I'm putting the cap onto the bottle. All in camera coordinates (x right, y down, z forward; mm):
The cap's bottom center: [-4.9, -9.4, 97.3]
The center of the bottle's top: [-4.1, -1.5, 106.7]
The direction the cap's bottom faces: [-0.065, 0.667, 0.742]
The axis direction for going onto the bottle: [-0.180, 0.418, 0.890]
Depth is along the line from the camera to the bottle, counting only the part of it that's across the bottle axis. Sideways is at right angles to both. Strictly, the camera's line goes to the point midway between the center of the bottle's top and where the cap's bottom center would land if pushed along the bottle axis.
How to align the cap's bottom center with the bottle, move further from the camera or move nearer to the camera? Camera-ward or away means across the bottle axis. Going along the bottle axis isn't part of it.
nearer

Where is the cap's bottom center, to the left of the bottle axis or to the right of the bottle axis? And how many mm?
4 mm left

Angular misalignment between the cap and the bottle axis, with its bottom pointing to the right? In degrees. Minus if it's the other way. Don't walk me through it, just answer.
10.0

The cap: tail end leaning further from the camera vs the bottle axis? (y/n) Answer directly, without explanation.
yes
